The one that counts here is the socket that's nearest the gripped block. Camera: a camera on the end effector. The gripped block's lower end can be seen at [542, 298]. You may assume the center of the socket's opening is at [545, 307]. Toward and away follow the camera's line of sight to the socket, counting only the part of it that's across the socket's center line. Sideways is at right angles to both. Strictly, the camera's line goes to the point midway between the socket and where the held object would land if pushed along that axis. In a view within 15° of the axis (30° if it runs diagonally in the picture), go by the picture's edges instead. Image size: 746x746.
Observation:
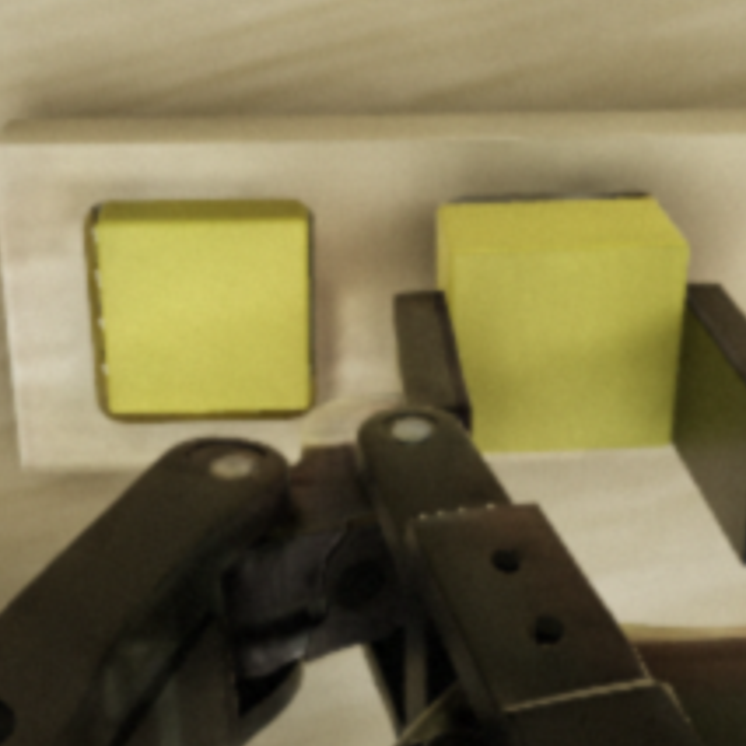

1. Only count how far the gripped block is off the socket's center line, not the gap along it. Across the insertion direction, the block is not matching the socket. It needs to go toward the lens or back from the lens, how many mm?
Back from the lens, 5.6 mm.
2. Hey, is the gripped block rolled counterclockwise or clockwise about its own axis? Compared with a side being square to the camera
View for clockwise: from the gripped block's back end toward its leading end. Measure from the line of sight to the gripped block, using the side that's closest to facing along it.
clockwise
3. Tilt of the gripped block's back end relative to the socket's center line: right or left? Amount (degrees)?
left, 1.6°
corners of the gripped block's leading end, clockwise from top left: [436, 202], [655, 195], [640, 387], [435, 395]
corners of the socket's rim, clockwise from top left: [438, 195], [666, 191], [644, 410], [432, 416]
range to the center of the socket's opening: 19.0 cm
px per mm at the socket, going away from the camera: 5.9
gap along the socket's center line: 7.8 mm
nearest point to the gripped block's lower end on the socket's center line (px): [556, 329]
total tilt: 1.7°
